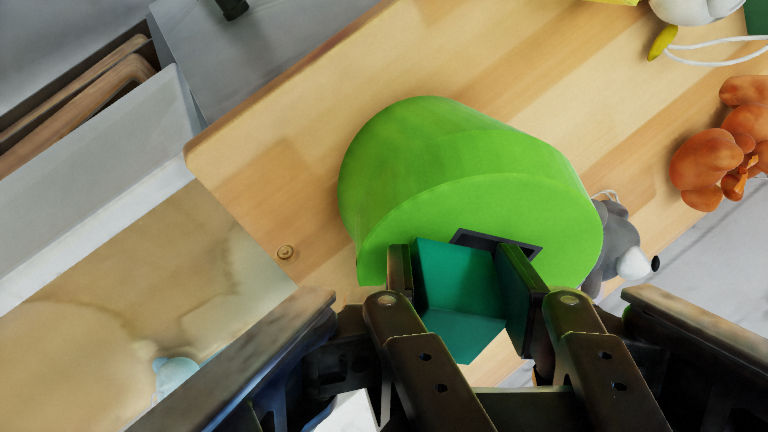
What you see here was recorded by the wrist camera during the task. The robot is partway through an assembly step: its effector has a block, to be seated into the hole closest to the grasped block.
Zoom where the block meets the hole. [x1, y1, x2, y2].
[280, 72, 640, 432]
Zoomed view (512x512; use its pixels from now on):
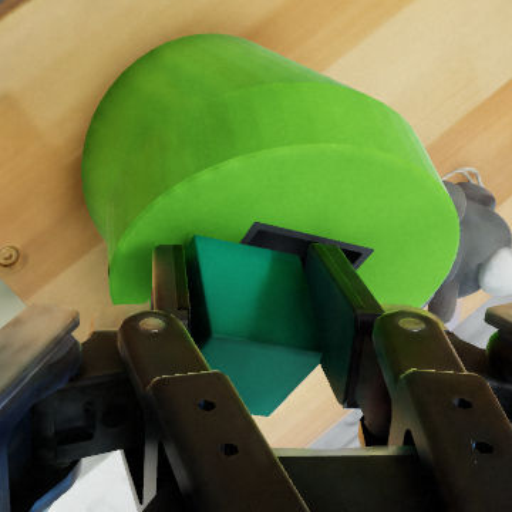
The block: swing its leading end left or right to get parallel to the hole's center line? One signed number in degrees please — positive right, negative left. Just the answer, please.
1
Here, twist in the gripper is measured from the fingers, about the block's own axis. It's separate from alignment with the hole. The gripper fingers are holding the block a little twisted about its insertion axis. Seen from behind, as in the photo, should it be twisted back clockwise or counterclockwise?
Counterclockwise
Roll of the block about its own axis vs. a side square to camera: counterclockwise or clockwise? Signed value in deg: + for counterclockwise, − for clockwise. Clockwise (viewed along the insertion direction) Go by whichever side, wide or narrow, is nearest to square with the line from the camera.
-32
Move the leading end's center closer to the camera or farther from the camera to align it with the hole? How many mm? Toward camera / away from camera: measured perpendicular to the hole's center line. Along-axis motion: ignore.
Farther, 6.2 mm
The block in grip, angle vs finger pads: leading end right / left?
Left
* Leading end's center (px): x=222, y=280
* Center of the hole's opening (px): x=282, y=278
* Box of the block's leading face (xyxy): [149, 232, 299, 321]
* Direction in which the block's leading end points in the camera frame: [-0.08, -0.70, 0.70]
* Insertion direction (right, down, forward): [-0.06, -0.71, 0.70]
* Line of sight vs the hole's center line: 53°
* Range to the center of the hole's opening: 18.6 cm
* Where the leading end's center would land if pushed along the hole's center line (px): x=221, y=275
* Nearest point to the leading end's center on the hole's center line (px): x=283, y=283
